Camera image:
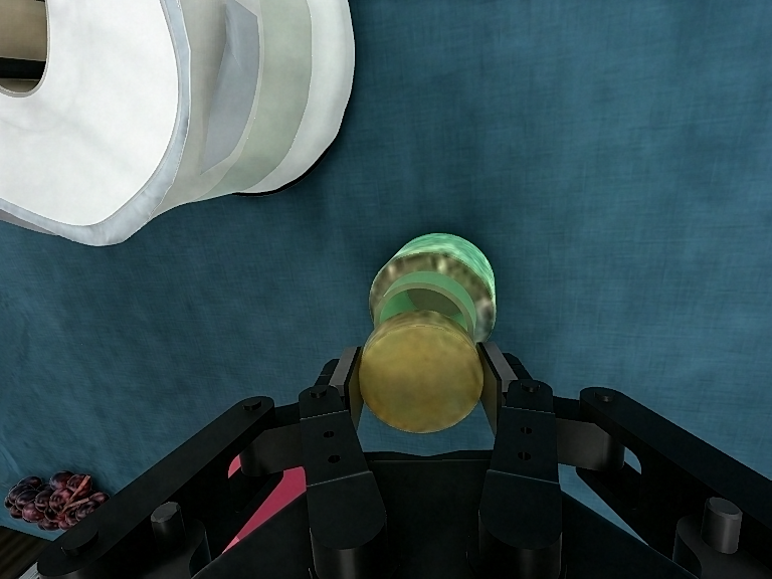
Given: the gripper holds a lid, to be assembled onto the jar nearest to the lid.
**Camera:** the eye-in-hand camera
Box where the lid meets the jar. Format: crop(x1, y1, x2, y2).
crop(270, 220, 530, 480)
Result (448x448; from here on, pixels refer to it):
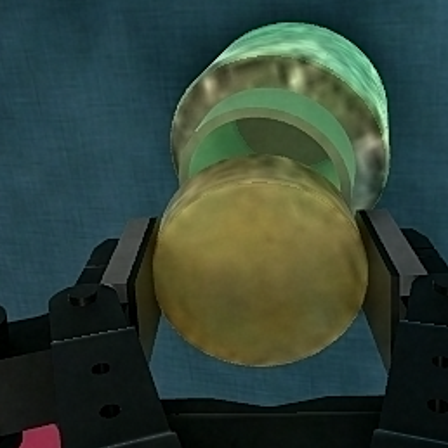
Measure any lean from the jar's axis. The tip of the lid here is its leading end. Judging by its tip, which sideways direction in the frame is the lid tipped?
Left
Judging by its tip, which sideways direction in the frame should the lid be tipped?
Right
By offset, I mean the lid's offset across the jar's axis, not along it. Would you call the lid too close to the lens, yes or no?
No
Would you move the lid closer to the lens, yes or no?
Yes
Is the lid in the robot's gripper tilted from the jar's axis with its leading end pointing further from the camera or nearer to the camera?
Further
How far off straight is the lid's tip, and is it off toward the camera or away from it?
8°, away from the camera
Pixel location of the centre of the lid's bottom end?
(257, 245)
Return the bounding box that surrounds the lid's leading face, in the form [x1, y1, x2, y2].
[158, 153, 357, 327]
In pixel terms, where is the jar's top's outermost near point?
(290, 112)
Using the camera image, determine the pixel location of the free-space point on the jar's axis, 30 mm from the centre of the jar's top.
(233, 259)
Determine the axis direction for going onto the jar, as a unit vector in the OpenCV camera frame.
[0.27, -0.39, 0.88]
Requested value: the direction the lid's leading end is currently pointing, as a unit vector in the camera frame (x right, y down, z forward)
[0.06, -0.33, 0.94]
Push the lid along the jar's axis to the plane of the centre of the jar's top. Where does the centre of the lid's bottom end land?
(263, 228)
